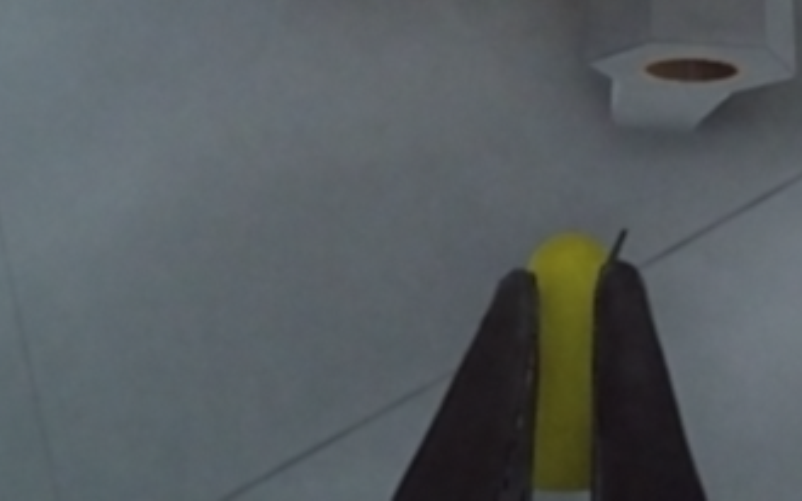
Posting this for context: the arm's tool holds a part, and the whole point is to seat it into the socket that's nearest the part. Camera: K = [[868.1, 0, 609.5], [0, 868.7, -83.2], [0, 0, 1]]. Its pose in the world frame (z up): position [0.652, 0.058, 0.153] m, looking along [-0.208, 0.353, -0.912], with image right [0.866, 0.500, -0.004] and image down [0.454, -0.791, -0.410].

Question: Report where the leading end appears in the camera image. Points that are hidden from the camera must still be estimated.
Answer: [573, 233]

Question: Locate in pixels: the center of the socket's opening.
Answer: [691, 70]

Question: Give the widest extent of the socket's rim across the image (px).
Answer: 94

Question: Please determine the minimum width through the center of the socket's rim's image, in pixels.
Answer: 24

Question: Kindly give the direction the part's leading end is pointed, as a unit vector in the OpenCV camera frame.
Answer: [0.04, -0.95, 0.30]

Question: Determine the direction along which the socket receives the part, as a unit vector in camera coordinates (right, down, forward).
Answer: [0.04, -0.91, 0.41]

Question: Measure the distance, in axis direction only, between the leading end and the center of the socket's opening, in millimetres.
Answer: 20.9

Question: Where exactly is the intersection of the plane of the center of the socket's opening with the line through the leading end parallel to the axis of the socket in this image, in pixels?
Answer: [583, 60]

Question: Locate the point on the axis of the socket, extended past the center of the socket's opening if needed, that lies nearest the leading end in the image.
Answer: [691, 240]

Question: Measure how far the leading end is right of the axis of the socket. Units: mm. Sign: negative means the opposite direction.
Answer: -14.0

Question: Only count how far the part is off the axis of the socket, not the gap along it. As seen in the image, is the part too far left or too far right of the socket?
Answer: Too far left

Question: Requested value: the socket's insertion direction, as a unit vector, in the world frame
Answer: [-0.46, 0.89, 0.00]

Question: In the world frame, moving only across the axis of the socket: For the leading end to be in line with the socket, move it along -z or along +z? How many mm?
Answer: 3.3 mm -z

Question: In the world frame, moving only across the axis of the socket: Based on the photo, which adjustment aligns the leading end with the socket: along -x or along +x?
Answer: +x

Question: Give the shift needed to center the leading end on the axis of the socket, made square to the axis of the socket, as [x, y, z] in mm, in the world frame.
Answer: [12.5, 6.5, -3.3]

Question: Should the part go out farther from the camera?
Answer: Yes

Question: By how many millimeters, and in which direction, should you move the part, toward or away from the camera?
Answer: 3.6 mm away from the camera

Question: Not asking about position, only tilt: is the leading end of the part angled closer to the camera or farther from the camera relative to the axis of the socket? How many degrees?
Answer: 6.6 deg closer

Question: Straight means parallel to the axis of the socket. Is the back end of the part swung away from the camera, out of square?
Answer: Yes
